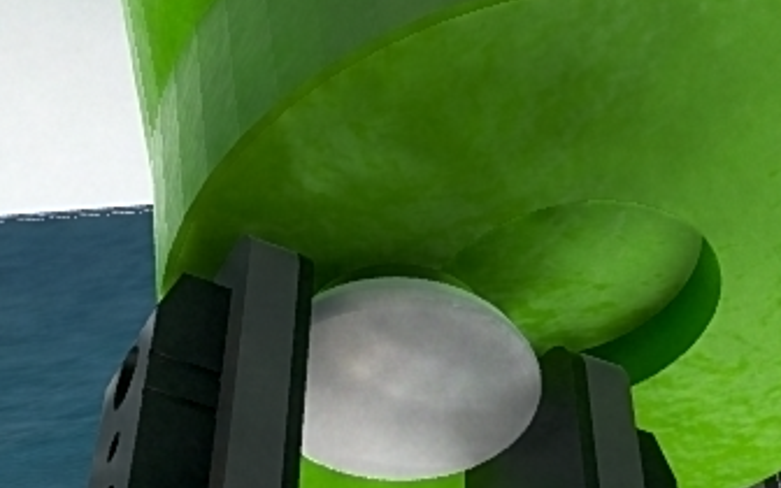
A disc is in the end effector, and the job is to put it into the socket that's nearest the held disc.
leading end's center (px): x=396, y=328
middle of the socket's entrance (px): x=570, y=309
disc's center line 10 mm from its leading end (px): x=396, y=403
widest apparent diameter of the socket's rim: 307 px
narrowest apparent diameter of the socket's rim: 197 px
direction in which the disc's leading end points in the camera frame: [0.07, -0.68, 0.73]
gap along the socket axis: 1.9 mm
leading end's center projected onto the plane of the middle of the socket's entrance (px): x=393, y=314
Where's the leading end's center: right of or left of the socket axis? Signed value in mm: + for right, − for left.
-17.9
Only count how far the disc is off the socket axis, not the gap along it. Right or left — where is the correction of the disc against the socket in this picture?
Right
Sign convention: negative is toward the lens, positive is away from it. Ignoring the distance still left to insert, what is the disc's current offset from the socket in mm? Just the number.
-5.4
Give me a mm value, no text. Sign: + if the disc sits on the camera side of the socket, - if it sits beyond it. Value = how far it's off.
5.4
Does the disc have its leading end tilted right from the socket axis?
yes
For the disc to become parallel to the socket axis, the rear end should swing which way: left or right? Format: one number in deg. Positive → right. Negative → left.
8
